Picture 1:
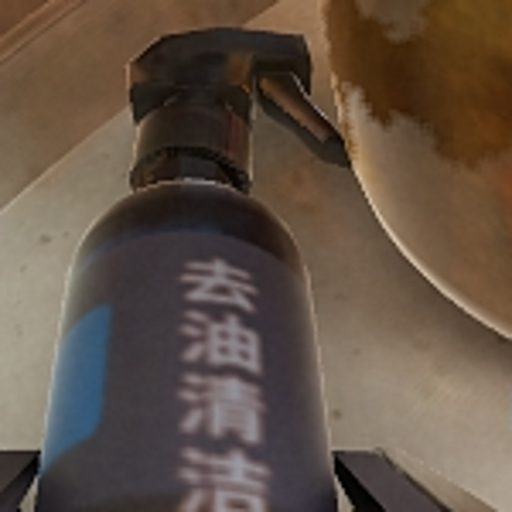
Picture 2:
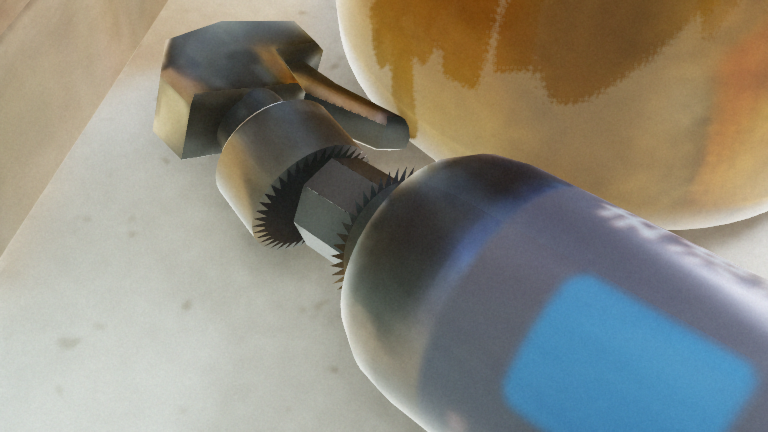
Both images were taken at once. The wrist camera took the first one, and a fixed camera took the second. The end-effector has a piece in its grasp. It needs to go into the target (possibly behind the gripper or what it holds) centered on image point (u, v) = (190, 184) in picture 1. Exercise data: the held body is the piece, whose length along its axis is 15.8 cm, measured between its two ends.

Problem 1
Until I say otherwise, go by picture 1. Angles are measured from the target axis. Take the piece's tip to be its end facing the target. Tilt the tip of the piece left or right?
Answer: Right
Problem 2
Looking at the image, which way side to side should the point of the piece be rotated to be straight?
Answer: Right
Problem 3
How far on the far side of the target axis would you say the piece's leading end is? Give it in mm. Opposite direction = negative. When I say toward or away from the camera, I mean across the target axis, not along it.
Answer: -4
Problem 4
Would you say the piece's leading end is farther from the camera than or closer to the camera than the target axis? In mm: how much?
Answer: closer, 4 mm
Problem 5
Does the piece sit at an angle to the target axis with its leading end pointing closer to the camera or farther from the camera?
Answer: farther
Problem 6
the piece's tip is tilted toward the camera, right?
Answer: no
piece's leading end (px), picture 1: (189, 190)
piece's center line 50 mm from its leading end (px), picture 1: (187, 335)
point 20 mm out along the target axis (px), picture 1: (184, 249)
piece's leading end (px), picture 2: (332, 201)
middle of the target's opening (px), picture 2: (313, 199)
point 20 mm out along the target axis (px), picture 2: (367, 264)
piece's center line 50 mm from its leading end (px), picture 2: (523, 322)
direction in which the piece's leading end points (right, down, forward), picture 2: [-0.69, -0.43, 0.58]
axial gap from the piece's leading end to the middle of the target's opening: 5 mm
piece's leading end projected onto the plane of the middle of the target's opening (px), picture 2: (319, 185)
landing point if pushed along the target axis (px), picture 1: (190, 174)
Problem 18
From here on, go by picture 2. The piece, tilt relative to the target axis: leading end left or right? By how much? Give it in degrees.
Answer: left, 14°
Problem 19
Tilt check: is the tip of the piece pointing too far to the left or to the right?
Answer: left
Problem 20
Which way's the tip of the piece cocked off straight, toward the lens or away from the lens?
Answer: Away
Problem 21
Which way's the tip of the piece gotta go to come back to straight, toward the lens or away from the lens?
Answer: Toward
